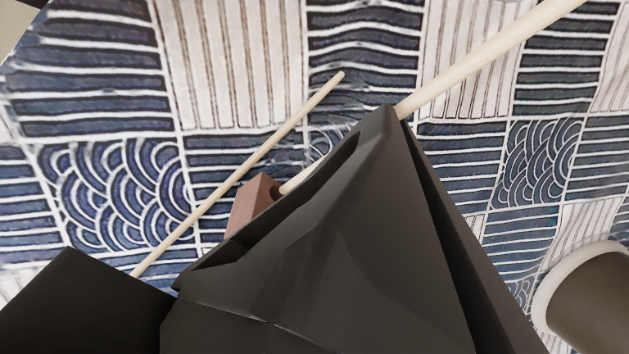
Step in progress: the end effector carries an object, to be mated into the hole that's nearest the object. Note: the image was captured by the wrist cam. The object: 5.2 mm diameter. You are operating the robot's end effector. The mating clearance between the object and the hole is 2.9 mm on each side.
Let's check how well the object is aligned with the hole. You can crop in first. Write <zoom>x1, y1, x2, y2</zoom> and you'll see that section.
<zoom>230, 140, 330, 240</zoom>
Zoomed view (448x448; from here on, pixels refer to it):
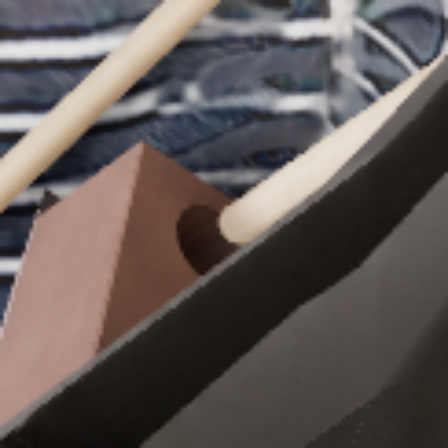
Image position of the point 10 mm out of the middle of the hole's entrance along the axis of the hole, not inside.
(264, 209)
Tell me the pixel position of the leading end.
(235, 226)
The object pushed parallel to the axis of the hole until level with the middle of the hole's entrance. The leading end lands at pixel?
(226, 232)
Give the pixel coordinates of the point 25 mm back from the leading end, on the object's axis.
(343, 153)
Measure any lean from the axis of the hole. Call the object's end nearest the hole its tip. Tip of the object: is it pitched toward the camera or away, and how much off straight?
Away, 16.4°
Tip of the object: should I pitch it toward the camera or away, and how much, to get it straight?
Toward, 16.4°
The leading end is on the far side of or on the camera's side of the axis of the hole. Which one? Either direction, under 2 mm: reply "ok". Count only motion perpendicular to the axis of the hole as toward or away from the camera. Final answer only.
Far side
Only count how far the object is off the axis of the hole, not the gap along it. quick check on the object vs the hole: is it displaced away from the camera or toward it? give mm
away from the camera, 3.9 mm
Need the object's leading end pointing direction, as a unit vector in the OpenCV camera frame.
[-0.57, 0.36, 0.74]
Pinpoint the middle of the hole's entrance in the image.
(210, 243)
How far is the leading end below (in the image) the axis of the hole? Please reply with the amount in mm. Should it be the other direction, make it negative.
-0.1
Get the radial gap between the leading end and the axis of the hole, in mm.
3.9 mm
